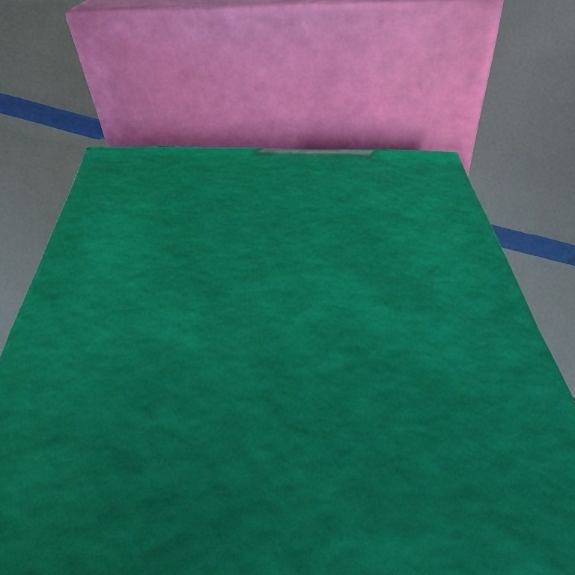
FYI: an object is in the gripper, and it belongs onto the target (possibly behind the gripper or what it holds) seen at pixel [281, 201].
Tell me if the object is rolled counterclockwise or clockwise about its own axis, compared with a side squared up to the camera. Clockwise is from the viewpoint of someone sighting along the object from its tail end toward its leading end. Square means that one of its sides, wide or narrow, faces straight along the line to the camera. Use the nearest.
clockwise
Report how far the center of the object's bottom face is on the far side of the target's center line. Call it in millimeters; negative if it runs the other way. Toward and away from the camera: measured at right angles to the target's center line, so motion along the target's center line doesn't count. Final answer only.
+7.5
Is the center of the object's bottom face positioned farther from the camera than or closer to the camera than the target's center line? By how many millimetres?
7.5 mm farther
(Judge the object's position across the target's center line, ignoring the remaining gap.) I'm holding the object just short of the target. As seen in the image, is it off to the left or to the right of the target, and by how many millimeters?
To the right, 2.7 mm
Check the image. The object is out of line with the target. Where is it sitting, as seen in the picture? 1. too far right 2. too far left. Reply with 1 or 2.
1
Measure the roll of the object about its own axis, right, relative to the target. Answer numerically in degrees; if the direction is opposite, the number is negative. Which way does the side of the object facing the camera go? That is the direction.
+7.2
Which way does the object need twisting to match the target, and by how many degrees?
Counterclockwise, 7.2°
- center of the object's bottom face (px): (270, 293)
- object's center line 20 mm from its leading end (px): (276, 403)
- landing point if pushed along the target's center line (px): (286, 239)
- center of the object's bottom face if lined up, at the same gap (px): (263, 254)
